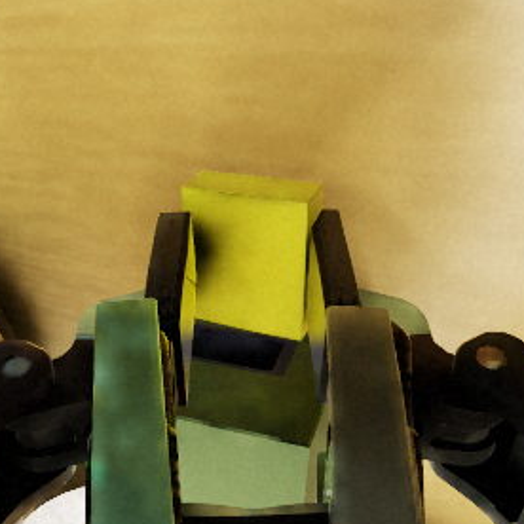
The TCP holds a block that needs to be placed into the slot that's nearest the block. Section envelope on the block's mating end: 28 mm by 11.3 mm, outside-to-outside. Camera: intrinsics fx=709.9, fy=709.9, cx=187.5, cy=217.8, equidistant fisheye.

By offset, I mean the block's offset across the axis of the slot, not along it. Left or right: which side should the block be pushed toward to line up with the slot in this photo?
left

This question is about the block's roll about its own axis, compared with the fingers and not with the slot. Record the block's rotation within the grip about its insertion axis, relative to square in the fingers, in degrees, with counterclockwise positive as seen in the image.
-23.6°

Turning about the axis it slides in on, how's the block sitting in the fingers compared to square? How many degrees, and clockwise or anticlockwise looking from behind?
23.6 degrees clockwise

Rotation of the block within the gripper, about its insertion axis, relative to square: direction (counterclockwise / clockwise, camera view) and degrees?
clockwise, 23.6°

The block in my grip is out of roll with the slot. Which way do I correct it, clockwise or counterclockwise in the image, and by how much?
Counterclockwise, by 5.3°.

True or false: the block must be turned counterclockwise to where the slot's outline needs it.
True

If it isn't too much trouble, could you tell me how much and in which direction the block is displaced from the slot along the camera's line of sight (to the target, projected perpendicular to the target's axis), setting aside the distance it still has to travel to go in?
7.3 mm toward the camera

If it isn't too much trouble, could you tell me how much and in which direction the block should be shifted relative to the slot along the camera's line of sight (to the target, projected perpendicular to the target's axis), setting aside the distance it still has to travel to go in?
7.3 mm away from the camera
